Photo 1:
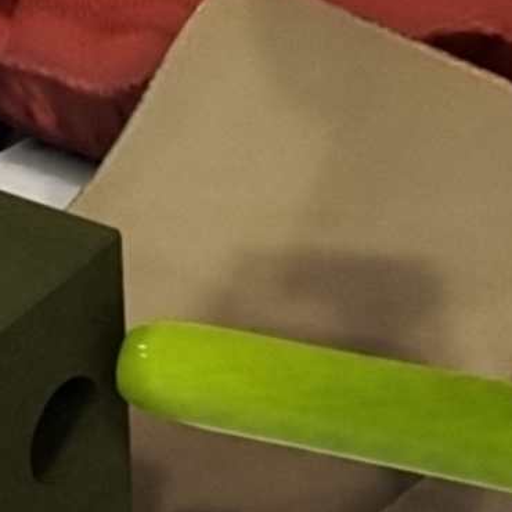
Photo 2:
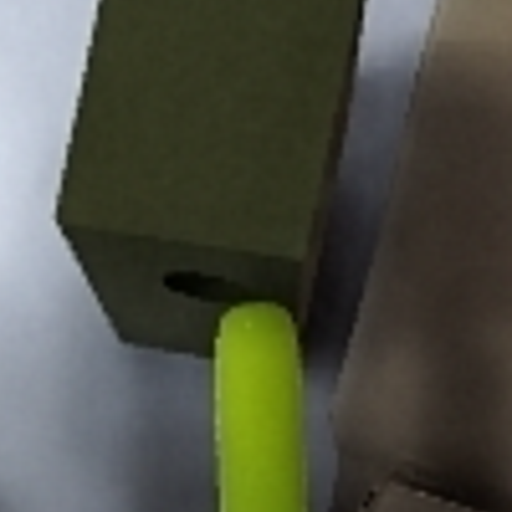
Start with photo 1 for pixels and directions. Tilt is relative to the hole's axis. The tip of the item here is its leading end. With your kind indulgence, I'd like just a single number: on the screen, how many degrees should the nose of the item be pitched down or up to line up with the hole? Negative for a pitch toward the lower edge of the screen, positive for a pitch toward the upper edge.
+9°

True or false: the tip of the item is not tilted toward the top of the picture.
True

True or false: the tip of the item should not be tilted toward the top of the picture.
False

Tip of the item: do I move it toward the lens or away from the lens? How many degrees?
Away from the lens, 11°

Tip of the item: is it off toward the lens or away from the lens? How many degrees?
Toward the lens, 11°

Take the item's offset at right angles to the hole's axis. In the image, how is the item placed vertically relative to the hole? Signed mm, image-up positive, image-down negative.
+10.3 mm

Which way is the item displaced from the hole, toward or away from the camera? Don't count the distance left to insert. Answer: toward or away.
away

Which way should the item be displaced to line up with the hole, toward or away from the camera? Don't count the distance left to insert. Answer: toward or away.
toward

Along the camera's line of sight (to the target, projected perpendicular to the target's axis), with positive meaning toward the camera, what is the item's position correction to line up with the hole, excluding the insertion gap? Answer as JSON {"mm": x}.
{"mm": 0.7}
